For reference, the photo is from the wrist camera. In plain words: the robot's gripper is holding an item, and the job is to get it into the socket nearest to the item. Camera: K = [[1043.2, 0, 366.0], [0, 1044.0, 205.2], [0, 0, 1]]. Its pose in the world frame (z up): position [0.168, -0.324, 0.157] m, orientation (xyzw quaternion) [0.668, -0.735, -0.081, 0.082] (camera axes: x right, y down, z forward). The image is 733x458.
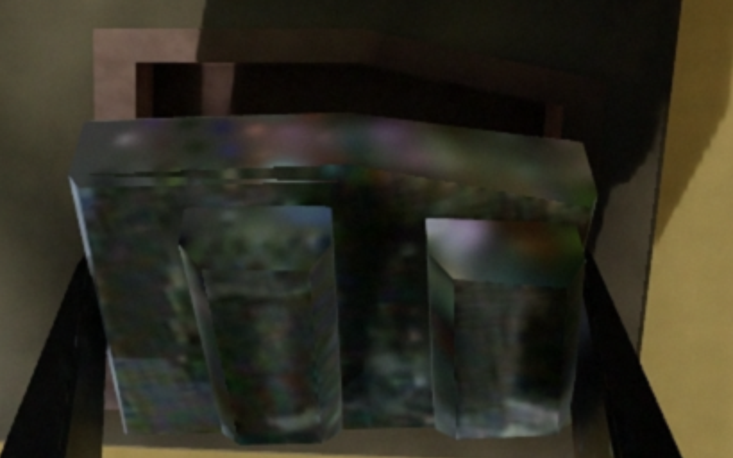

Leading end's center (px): (336, 252)
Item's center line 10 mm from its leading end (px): (337, 314)
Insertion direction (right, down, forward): [-0.01, -0.23, 0.97]
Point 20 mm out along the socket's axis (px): (341, 275)
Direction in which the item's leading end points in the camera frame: [-0.03, -0.66, 0.75]

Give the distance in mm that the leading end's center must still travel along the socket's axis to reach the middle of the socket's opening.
Unclear when looking along the axis: about 6 to 20 mm. A side view would help.
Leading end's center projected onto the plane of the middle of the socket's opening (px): (338, 229)
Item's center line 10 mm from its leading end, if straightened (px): (335, 277)

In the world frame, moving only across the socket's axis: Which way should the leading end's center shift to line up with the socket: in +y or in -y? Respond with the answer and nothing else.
-y

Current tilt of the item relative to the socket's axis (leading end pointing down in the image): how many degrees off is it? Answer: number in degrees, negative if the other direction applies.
-28

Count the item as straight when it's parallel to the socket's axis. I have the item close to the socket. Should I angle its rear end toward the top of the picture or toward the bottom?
Top

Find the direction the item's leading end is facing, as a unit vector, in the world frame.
[0.47, -0.02, -0.88]

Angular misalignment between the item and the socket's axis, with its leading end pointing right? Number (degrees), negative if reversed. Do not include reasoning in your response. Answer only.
-1

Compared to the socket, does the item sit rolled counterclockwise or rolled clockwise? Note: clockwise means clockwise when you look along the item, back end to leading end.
Counterclockwise

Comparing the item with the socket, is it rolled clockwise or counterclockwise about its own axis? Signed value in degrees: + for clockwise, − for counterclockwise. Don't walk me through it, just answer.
-2

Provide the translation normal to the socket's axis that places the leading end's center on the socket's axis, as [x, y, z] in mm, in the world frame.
[-0.1, -0.7, 0.0]
